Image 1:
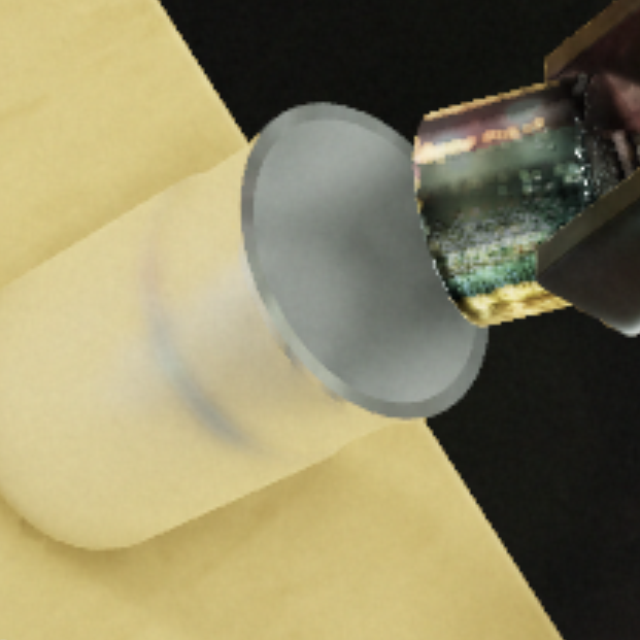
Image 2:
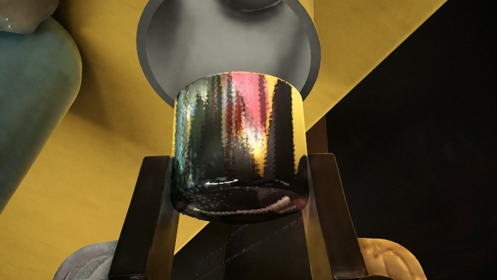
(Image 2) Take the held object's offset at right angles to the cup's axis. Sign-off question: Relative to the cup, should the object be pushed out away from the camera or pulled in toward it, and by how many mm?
In toward the camera, 4.5 mm
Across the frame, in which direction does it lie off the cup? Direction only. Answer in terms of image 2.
right
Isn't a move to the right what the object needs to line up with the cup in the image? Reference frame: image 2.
No
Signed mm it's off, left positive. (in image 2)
-5.9 mm
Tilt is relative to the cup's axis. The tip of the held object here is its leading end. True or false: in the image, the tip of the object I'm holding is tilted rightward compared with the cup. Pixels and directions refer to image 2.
False
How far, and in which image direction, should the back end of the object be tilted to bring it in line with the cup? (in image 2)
9.8° to the left
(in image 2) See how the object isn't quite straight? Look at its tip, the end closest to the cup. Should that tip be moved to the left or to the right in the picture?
Right
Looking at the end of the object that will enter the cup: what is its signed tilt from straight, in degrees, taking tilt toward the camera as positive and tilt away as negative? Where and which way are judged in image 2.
20.3°
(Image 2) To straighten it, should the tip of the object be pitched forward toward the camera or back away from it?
The tip should be pitched back away from the camera.
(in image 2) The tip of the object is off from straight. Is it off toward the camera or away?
toward
